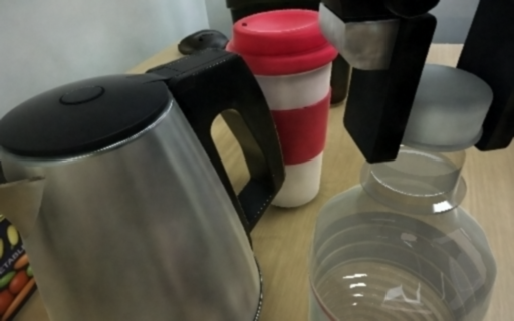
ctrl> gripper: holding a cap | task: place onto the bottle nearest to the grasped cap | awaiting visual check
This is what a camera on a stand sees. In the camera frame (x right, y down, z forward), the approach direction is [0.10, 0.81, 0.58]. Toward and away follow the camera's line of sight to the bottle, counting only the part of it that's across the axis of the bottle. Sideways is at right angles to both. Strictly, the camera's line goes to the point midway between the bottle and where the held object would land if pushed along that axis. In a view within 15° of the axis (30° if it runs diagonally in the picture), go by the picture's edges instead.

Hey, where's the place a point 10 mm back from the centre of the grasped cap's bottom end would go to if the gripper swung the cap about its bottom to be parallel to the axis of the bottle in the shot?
(429, 89)

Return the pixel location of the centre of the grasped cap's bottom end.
(422, 122)

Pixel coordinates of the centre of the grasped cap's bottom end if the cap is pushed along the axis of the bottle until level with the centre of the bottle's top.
(413, 164)

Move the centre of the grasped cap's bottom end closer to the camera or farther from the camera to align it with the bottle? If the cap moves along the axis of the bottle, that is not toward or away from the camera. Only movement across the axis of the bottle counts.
closer

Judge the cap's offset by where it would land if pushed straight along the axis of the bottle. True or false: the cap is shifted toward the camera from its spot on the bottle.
False

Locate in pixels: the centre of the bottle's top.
(413, 168)

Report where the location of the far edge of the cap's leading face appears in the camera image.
(427, 99)

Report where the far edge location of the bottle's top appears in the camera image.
(417, 146)

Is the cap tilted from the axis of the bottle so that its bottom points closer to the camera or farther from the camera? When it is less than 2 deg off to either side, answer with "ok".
ok

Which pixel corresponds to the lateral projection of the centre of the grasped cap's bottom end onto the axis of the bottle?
(422, 125)

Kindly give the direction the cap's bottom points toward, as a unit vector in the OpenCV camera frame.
[0.02, 0.78, 0.63]

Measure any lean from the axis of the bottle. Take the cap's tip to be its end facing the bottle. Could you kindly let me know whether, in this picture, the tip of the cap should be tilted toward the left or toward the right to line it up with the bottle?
The tip should be tilted toward the right.

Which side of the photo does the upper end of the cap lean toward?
The right.

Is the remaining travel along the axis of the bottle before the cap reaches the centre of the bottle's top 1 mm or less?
no

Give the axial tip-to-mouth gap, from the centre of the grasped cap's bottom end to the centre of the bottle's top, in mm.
15 mm
